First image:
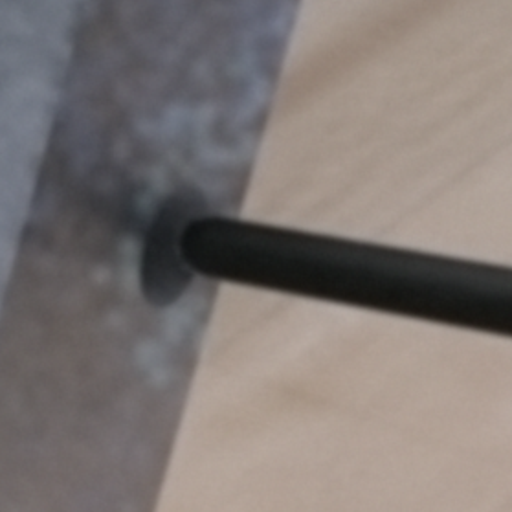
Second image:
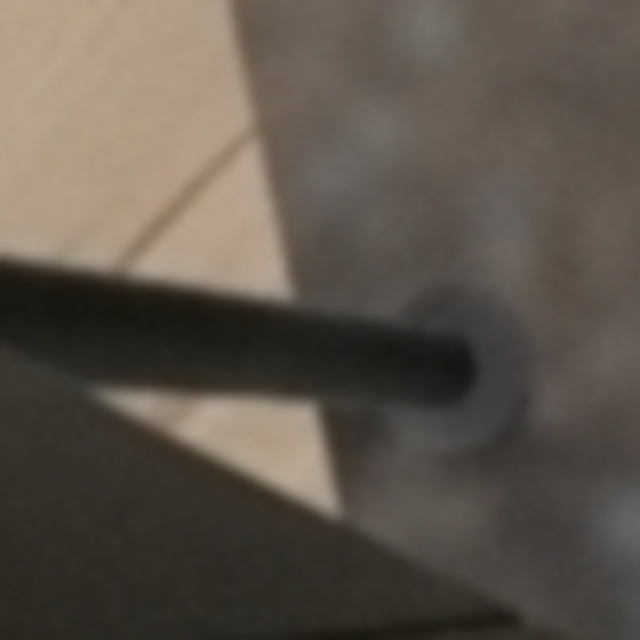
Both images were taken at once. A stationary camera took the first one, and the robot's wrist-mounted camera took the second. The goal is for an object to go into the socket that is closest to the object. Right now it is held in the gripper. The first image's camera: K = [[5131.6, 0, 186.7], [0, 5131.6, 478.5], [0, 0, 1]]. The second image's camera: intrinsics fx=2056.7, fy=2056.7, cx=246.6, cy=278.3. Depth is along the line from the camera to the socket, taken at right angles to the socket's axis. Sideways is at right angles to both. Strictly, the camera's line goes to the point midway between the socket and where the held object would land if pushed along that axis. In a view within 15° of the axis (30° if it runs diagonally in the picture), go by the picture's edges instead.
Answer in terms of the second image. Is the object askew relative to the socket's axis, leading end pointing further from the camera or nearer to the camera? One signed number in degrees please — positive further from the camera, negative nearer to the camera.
-1
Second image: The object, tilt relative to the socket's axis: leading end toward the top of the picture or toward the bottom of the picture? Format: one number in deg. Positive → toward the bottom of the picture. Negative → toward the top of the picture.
-10
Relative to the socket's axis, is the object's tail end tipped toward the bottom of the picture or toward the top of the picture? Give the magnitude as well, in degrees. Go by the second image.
down, 10°
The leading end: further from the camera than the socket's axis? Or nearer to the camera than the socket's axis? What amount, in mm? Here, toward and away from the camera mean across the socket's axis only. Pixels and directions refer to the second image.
nearer, 0.6 mm
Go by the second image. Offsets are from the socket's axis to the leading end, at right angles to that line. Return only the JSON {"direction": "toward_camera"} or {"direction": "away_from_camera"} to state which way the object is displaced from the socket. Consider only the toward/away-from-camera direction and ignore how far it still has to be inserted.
{"direction": "toward_camera"}
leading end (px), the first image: (181, 241)
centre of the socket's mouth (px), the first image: (174, 246)
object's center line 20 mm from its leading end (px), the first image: (426, 286)
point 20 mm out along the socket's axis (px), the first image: (400, 319)
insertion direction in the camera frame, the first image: [-0.85, -0.30, 0.44]
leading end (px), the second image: (458, 370)
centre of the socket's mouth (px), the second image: (455, 365)
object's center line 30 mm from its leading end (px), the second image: (149, 338)
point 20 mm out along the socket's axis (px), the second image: (299, 285)
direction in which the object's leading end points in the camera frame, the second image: [0.56, 0.09, 0.82]
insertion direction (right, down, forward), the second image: [0.48, 0.24, 0.84]
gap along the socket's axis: 0.6 mm
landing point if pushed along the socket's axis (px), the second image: (462, 372)
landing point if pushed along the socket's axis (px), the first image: (175, 239)
